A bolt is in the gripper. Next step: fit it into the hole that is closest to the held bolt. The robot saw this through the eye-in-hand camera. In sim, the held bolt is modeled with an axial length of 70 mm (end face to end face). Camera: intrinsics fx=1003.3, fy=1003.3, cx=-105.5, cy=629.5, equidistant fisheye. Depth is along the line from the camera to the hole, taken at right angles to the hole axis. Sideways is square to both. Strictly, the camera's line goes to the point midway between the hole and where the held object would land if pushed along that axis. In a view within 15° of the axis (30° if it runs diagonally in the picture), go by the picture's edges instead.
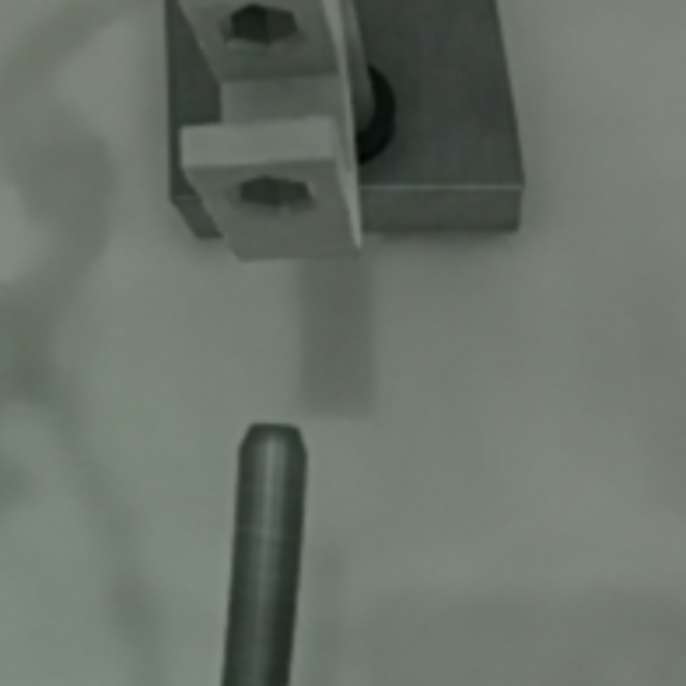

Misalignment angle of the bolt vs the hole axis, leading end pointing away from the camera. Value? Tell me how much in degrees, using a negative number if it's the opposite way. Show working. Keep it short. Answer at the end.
If it were straight, the bolt would be seen about 78° from end-on
It's seen about 86° from end-on
Its tail end leans 86 - 78 = 8° away from the camera, so its leading end points toward the camera
Answer: -8
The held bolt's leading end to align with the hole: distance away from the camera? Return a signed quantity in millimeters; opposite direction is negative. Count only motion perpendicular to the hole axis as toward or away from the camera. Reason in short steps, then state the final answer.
Leading end at (274, 424), hole at (271, 197)
Gap along the axis ≈ 29.9 mm
Pushed straight in, it lands at (271, 178)
Its miss has a component of 18.9 px toward the camera
Scale that way ≈ 3.44 px/mm
Offset = 18.9 / 3.44 = 5.5 mm
Answer: +5.5
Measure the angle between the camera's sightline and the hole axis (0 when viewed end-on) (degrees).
66
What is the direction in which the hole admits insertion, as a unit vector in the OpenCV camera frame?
[0.06, -1.00, -0.02]
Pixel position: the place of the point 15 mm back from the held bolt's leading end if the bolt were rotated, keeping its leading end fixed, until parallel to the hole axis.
(269, 560)
